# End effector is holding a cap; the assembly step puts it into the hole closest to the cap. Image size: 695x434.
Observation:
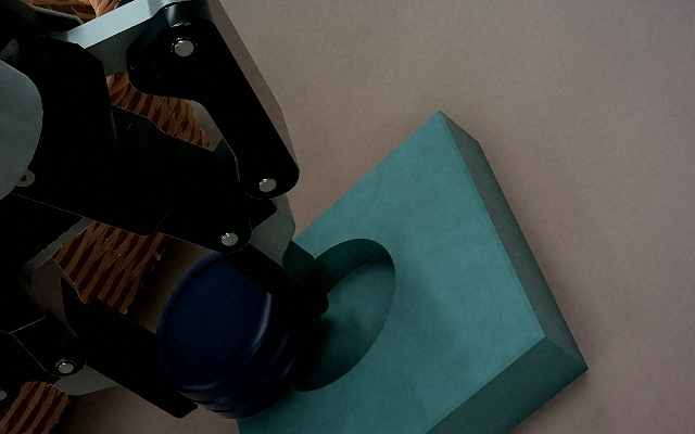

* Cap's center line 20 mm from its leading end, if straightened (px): (207, 312)
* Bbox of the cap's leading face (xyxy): [197, 272, 322, 419]
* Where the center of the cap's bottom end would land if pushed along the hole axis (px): (268, 350)
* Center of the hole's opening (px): (330, 313)
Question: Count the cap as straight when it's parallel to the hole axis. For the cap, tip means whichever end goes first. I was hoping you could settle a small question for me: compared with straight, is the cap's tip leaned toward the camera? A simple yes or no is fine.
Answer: No
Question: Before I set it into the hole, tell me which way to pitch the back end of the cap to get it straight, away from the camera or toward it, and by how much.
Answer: Away from the camera by 6°
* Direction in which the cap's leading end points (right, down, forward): [0.61, 0.47, 0.64]
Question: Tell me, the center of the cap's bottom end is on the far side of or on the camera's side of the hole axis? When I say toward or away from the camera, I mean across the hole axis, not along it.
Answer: Far side
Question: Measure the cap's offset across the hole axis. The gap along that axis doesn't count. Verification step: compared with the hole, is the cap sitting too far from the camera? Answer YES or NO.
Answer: YES
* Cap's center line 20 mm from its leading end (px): (211, 313)
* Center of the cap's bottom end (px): (258, 344)
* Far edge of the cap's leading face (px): (217, 316)
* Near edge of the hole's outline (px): (375, 341)
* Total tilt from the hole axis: 6 degrees
